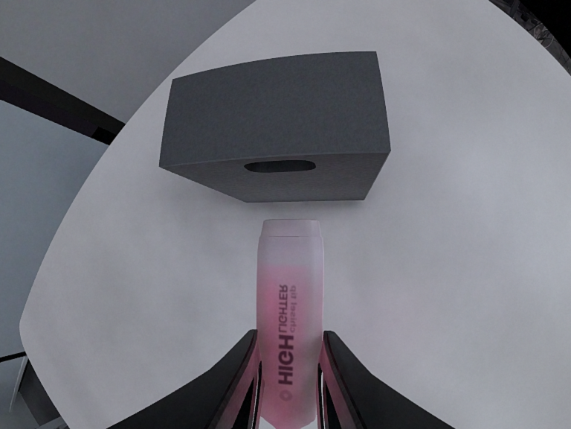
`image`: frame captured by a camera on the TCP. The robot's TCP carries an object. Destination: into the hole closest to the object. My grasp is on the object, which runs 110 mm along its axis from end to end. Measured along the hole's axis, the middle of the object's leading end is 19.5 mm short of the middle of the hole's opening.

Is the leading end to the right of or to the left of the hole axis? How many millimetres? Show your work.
Leading end at (291, 219), hole at (279, 166)
Gap along the axis ≈ 19.5 mm
Pushed straight in, it lands at (291, 167)
Its miss has a component of 11.4 px to the right
Scale that way ≈ 2.69 px/mm
Offset = 11.4 / 2.69 = 4.2 mm
Answer: Right, 4.2 mm
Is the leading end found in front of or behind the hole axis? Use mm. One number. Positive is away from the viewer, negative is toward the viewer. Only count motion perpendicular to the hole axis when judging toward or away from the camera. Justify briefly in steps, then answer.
Leading end at (291, 219), hole at (279, 166)
Gap along the axis ≈ 19.5 mm
Pushed straight in, it lands at (291, 167)
Its miss has a component of 1.1 px away from the viewer
Scale that way ≈ 0.72 px/mm
Offset = 1.1 / 0.72 = 1.5 mm
Answer: 1.5
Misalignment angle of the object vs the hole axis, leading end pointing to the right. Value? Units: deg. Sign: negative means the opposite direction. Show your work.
Leading end at (291, 219)
50 mm back along its center line: (289, 351)
If it were straight, that would be at (290, 351)
The difference has a component of 1.2 px to the left
At about 2.64 px/mm, that's 1.2 / 2.64 = 0.5 mm
Its rear end leans asin(0.5 / 50) = 1° that way, so its leading end points to the right
Answer: 1
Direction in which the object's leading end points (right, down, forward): [0.01, -0.99, 0.11]
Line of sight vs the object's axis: 85 deg
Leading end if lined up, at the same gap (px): (279, 219)
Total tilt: 1 deg
